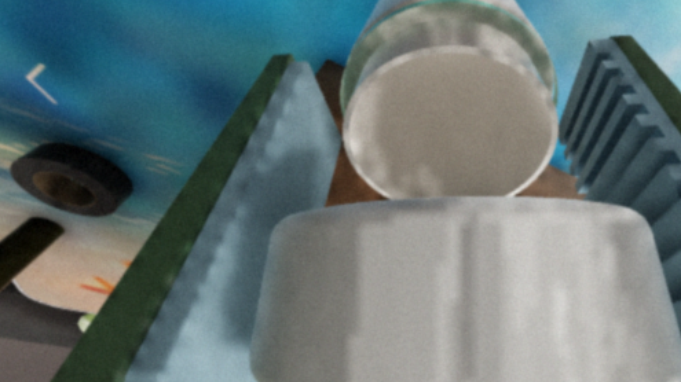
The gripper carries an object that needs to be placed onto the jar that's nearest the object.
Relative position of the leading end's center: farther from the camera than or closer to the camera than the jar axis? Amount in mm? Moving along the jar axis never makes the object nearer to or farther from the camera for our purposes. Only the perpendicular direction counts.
0 mm

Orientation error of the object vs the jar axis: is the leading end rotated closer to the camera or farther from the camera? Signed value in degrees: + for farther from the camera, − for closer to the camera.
-29

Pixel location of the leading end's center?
[453, 225]

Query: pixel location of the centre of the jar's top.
[449, 146]

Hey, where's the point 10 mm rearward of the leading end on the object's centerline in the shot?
[456, 298]

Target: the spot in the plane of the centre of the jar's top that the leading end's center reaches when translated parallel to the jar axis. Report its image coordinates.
[450, 147]

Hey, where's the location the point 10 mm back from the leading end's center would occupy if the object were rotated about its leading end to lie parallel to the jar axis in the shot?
[456, 291]

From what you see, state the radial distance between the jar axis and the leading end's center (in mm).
0
